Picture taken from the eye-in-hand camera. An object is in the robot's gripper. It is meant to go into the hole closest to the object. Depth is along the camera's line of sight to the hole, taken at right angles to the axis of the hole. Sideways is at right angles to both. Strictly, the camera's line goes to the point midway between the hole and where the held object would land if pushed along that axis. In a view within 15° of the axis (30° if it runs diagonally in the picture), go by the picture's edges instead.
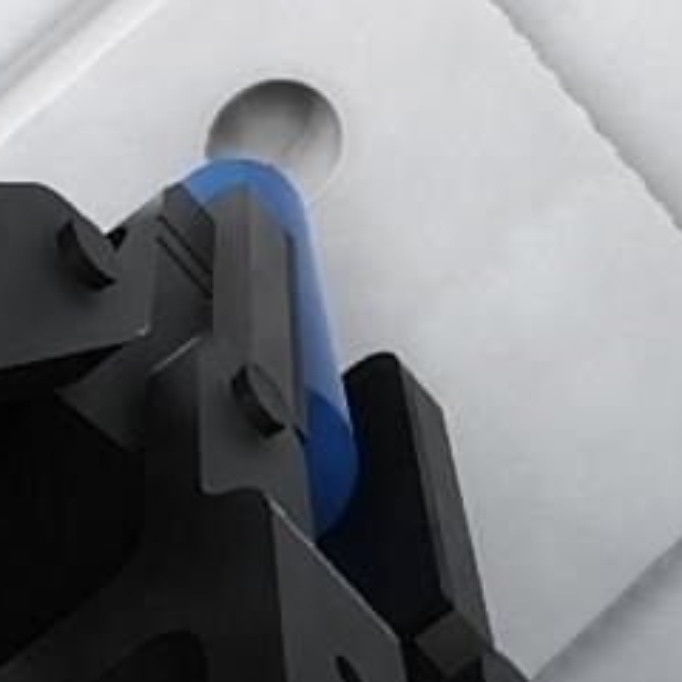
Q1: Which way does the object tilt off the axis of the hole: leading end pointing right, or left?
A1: Right

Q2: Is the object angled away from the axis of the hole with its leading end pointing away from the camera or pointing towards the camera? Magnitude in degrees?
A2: Away, 6°

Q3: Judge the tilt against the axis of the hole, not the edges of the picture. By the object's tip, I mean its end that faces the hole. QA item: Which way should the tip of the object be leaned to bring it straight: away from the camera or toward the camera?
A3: The tip should be leaned 6° toward the camera.

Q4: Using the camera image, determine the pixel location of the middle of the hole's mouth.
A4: (274, 147)

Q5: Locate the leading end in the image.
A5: (233, 227)

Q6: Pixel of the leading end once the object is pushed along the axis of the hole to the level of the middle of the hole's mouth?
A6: (198, 156)

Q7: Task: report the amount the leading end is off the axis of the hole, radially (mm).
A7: 9.4 mm

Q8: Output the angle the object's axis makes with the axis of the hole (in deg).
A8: 10°
